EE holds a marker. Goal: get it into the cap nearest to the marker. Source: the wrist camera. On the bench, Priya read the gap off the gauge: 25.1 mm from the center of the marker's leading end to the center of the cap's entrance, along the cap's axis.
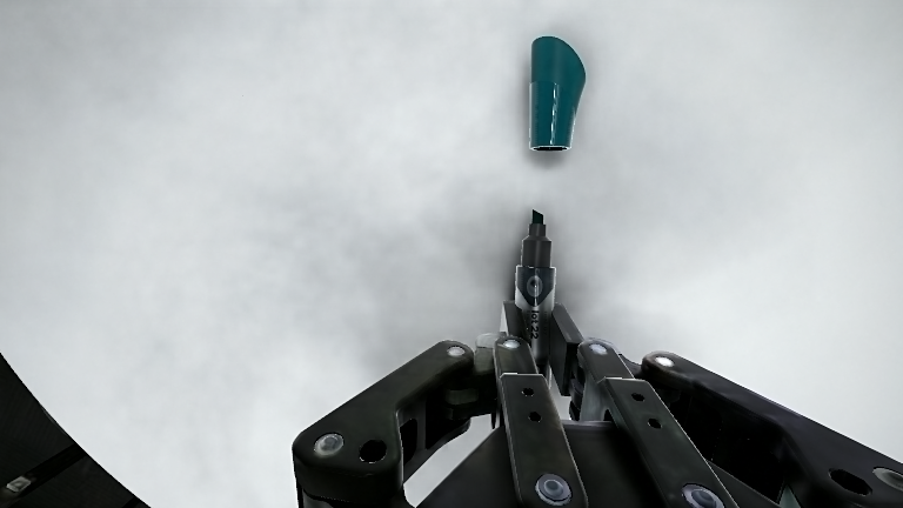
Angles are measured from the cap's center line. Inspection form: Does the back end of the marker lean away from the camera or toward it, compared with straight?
The back end leans 8° toward the camera.
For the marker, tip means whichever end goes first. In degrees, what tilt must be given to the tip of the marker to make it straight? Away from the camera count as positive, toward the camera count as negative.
-8°
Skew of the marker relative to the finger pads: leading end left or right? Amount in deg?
0°
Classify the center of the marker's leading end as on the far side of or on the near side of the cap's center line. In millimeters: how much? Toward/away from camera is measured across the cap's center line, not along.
Can't tell exactly from this view: probably between 1.0 mm to the near side and 15.0 mm to the far side. A closer look or another angle would help.
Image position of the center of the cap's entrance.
[549, 148]
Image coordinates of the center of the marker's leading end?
[536, 209]
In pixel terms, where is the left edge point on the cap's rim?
[532, 148]
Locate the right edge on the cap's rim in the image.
[567, 148]
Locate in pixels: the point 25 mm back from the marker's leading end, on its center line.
[533, 268]
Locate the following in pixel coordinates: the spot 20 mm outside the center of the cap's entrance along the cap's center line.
[546, 198]
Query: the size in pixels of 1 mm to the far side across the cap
0.3
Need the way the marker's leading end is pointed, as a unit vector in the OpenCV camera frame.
[0.04, -1.00, -0.02]
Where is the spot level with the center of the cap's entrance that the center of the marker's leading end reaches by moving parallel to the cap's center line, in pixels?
[539, 149]
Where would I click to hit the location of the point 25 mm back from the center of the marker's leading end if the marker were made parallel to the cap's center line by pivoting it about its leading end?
[532, 267]
